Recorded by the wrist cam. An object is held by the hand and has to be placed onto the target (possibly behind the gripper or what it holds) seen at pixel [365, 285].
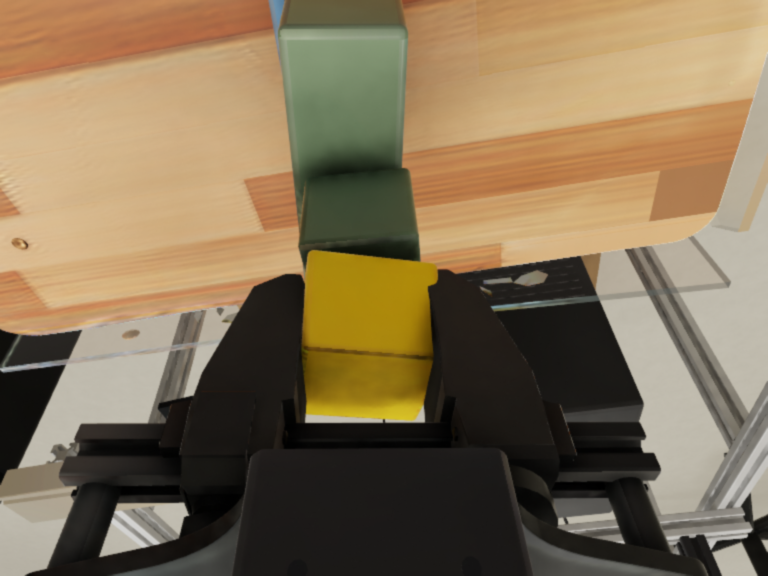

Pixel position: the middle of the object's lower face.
[364, 294]
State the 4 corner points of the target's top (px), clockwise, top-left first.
[296, 245], [419, 233], [425, 320], [319, 330]
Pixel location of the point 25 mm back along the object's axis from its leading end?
[365, 384]
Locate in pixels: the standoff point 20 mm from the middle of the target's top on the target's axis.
[366, 348]
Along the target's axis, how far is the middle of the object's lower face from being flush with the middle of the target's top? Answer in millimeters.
3.0 mm
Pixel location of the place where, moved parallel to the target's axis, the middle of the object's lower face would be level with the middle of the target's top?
[364, 285]
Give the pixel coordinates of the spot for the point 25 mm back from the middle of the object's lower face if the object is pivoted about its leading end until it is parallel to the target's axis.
[365, 377]
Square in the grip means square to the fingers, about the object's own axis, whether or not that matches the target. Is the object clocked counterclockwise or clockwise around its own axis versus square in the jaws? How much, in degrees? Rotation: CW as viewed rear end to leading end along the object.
clockwise, 8.1 deg
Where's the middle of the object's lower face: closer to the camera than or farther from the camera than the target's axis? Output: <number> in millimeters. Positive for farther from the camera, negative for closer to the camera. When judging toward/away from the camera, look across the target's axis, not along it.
0.0
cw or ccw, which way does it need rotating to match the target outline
ccw
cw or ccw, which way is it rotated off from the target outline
cw
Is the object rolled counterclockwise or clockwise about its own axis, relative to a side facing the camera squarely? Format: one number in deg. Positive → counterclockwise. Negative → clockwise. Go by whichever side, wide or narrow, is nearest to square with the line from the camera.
-9.9
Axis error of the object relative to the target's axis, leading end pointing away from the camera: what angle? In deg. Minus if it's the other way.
-6.2
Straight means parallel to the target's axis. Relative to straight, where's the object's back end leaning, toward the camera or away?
It's leaning away from the camera.
